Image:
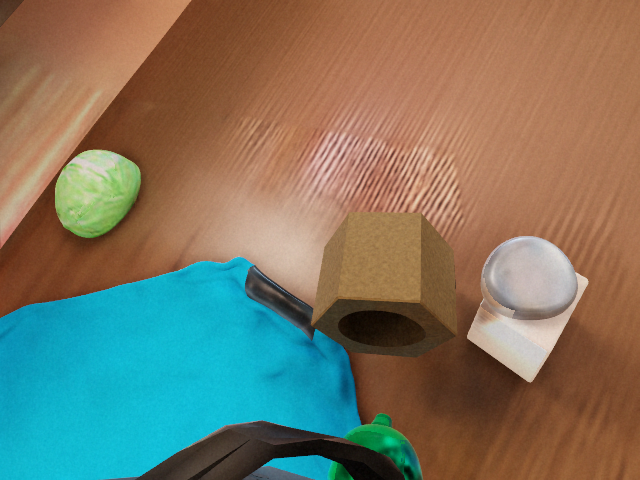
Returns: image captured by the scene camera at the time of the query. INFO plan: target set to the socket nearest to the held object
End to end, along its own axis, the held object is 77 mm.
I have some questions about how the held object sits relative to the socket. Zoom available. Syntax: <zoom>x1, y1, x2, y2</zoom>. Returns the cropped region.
<zoom>270, 230, 500, 460</zoom>
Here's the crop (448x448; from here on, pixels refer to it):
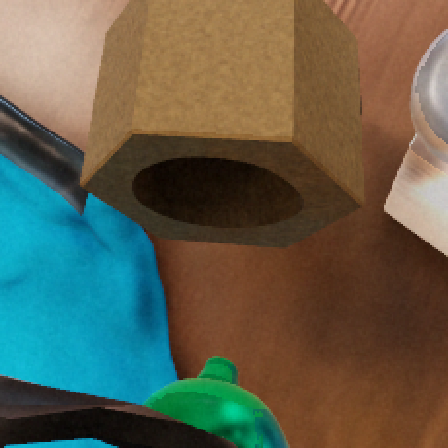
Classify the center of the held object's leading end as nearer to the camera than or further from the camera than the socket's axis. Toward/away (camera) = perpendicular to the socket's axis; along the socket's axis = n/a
Further
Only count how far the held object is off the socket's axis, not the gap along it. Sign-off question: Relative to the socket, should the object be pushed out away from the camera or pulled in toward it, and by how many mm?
In toward the camera, 4 mm
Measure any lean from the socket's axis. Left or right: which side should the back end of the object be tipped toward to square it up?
Right
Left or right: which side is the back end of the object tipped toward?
Left
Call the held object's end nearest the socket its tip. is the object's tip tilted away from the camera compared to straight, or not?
no
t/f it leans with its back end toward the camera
false
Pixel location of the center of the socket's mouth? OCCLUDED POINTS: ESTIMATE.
(216, 196)
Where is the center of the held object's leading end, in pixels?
(221, 358)
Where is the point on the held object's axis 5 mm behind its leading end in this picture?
(218, 392)
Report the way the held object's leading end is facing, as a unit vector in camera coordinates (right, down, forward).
[0.19, -0.82, 0.54]
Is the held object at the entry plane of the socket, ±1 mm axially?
No
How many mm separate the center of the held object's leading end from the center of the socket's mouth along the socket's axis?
26 mm
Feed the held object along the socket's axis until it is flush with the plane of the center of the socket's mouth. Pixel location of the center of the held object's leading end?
(230, 208)
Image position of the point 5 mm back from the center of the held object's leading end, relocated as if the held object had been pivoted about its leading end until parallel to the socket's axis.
(219, 392)
